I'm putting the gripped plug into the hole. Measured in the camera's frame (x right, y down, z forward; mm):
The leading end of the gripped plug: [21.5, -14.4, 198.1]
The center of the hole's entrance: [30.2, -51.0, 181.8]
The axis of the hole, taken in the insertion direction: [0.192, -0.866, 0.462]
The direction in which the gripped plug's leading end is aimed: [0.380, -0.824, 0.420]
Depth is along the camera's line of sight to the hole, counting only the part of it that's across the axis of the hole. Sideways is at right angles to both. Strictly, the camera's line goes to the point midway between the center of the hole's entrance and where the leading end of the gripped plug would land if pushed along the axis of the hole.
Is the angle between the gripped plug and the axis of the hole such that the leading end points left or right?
right
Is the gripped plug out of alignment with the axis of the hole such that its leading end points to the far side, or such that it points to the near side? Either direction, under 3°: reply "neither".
neither
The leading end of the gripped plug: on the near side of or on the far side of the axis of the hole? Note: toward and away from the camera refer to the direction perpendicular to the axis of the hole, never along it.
far side
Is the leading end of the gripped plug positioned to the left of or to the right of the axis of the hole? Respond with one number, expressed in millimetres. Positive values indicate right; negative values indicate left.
-4.4
